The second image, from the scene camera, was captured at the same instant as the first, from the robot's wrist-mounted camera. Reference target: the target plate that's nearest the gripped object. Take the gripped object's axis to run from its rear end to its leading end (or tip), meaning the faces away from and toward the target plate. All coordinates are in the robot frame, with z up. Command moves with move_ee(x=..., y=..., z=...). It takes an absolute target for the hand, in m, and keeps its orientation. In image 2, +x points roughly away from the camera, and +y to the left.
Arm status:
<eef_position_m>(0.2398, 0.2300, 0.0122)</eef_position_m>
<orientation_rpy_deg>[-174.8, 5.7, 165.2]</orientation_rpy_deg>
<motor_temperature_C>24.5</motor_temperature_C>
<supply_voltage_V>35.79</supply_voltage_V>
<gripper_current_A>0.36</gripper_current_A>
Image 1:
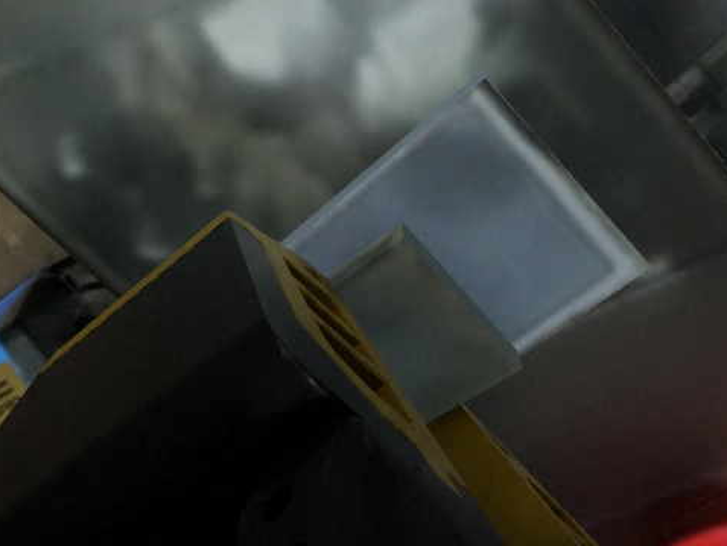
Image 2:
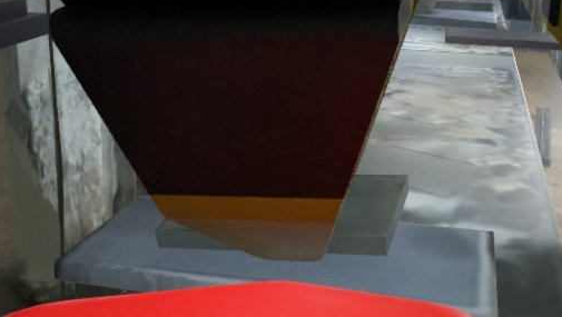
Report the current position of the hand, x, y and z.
(0.2398, 0.2300, 0.0122)
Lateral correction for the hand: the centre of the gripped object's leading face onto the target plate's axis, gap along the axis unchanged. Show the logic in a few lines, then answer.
Now at (0.2398, 0.2300, 0.0122)
Move by (-0.0005, -0.0005, 0.0000)
x: 0.2398 - 0.0005 = 0.2393
y: 0.2300 - 0.0005 = 0.2295
z: 0.0122 + 0.0000 = 0.0122
Answer: move_ee(x=0.2393, y=0.2295, z=0.0122)
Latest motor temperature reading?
24.5 C
